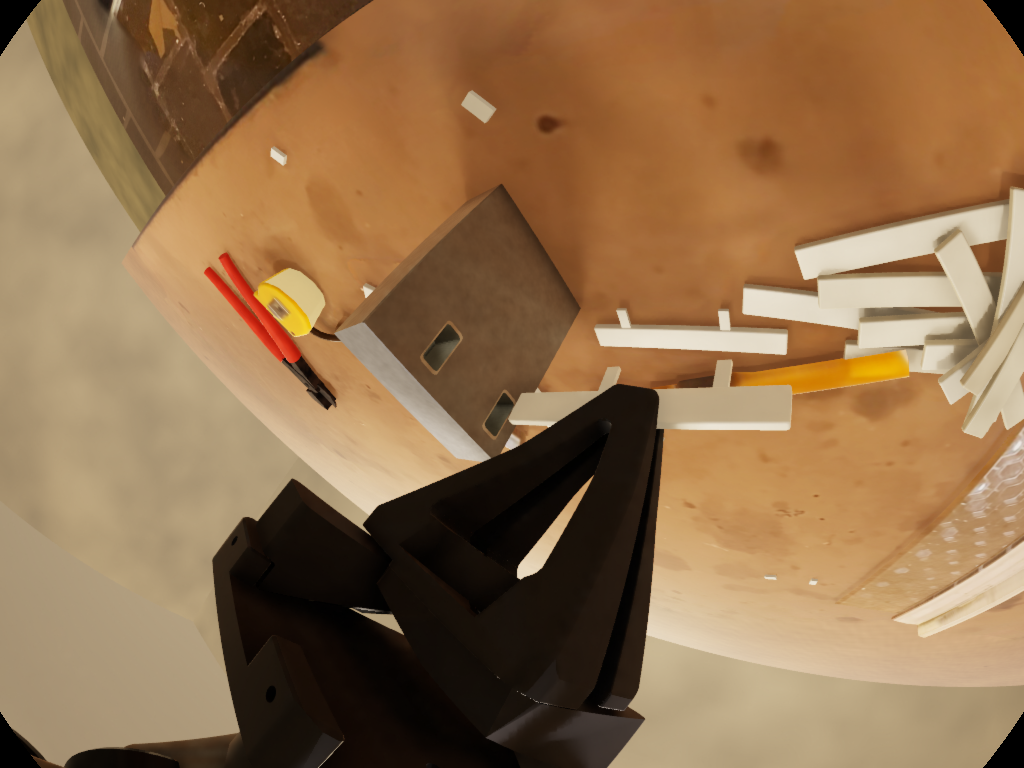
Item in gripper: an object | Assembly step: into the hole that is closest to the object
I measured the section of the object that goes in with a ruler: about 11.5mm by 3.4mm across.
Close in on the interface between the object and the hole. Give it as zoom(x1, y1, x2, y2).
zoom(470, 330, 600, 460)
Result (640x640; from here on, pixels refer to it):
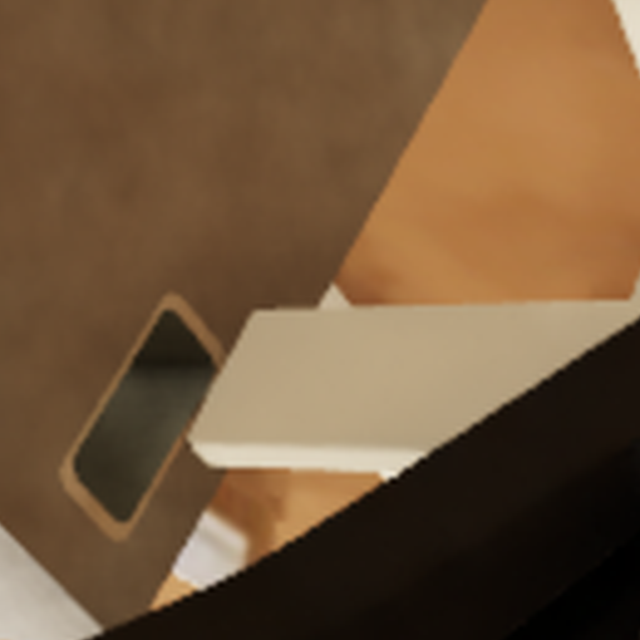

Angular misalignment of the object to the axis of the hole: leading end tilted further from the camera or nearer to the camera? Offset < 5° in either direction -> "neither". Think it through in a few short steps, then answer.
If it were straight, the object would be seen about 47° from end-on
It's seen about 48° from end-on
Its rear end leans 48 - 47 = 1° further from the camera, so its leading end points nearer to the camera
Answer: neither

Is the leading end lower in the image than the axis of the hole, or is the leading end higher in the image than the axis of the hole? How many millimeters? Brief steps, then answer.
Leading end at (229, 386), hole at (146, 415)
Gap along the axis ≈ 8.3 mm
Pushed straight in, it lands at (143, 386)
Its miss has a component of 28.8 px toward the top of the picture
Scale that way ≈ 14.08 px/mm
Offset = 28.8 / 14.08 = 2.0 mm
Answer: 2.0 mm higher

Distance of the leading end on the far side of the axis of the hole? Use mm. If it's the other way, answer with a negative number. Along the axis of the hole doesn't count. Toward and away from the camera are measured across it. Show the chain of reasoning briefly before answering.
Leading end at (229, 386), hole at (146, 415)
Gap along the axis ≈ 8.3 mm
Pushed straight in, it lands at (143, 386)
Its miss has a component of 2.9 px nearer to the camera
Scale that way ≈ 10.04 px/mm
Offset = 2.9 / 10.04 = 0.3 mm
Answer: -0.3
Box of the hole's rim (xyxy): [66, 301, 220, 531]
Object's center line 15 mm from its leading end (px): (405, 387)
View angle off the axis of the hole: 45°
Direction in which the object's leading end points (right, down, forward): [-0.74, 0.03, 0.67]
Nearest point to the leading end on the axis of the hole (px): (231, 416)
